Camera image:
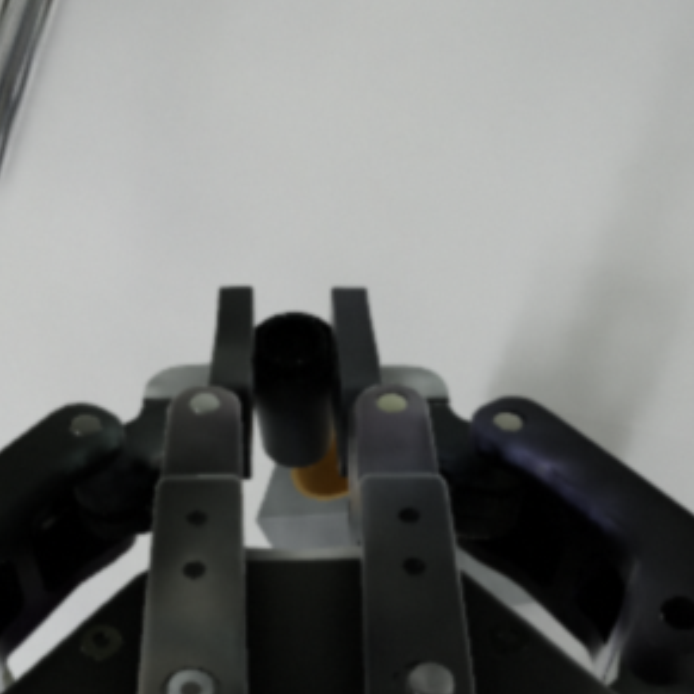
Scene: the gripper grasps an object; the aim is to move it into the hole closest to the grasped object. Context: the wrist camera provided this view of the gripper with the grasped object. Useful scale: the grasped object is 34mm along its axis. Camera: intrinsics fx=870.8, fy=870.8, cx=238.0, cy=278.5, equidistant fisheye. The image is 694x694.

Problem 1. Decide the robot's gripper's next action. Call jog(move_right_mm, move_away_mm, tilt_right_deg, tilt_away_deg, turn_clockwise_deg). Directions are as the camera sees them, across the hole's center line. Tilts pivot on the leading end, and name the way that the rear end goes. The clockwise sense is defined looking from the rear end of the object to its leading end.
jog(6.3, 6.0, -15, 18, 0)
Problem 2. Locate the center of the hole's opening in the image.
(338, 460)
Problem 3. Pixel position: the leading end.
(297, 438)
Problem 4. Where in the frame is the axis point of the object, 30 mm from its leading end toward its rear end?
(293, 351)
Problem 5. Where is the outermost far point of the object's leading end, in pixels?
(286, 411)
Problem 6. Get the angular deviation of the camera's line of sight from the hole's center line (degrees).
49 deg
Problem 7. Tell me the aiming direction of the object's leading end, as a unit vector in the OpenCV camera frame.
[0.08, 0.73, 0.68]
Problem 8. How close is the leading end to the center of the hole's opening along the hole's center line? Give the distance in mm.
16.8 mm
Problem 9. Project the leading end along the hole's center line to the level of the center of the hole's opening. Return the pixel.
(322, 487)
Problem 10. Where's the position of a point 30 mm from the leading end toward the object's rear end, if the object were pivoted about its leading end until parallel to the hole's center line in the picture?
(244, 339)
